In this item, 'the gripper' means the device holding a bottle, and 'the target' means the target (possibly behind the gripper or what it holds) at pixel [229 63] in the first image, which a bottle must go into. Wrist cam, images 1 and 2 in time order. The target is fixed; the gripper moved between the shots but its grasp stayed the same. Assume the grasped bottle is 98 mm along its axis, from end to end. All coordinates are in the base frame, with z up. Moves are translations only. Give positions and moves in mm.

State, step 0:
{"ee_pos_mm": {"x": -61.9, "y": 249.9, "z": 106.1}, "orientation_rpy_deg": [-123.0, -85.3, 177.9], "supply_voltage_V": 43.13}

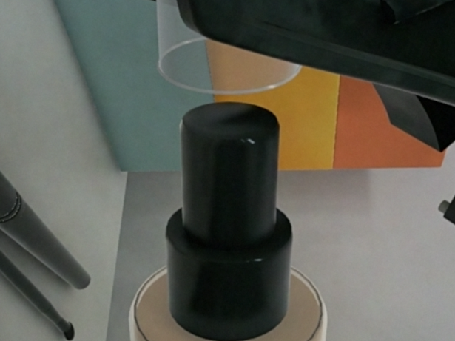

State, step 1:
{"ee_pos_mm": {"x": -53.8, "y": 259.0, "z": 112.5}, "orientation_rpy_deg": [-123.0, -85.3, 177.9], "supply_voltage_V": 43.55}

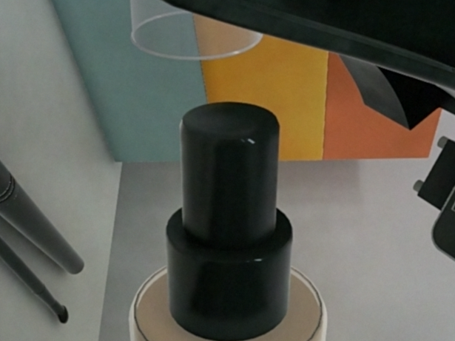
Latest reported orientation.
[-123.0, -85.3, 177.9]
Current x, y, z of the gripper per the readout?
{"x": -53.8, "y": 259.0, "z": 112.5}
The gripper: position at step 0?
{"x": -61.9, "y": 249.9, "z": 106.1}
